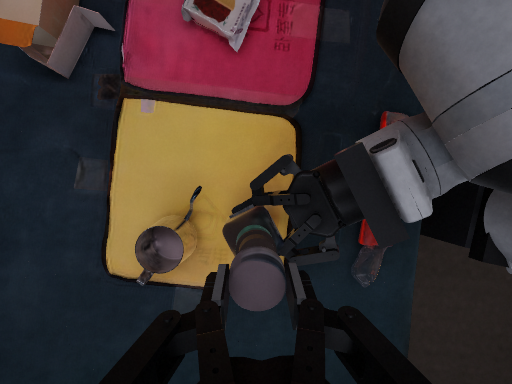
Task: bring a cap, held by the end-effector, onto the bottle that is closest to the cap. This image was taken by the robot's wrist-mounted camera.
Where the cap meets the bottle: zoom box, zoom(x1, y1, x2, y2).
zoom(220, 210, 330, 320)
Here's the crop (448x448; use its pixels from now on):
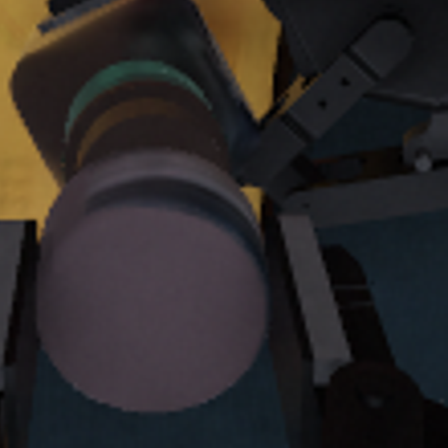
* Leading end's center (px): (151, 248)
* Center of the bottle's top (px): (152, 191)
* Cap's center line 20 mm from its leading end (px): (153, 312)
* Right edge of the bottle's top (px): (228, 179)
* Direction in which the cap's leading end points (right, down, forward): [-0.02, -0.23, 0.97]
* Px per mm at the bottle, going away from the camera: 4.8

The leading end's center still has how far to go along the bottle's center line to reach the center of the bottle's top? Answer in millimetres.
Hard to tell from this far: probably 22 to 46 mm. A closer look would help.
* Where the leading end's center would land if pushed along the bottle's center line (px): (145, 201)
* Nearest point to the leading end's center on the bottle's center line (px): (159, 236)
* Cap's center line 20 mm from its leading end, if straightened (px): (156, 288)

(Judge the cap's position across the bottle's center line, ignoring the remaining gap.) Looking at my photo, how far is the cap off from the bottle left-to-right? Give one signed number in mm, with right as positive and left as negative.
-1.7 mm

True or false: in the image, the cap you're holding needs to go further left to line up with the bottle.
False

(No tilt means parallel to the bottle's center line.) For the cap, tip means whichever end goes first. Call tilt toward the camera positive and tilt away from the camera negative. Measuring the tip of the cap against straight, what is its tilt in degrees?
+11°

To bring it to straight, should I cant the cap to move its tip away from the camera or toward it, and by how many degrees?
Tip away from the camera, 11°
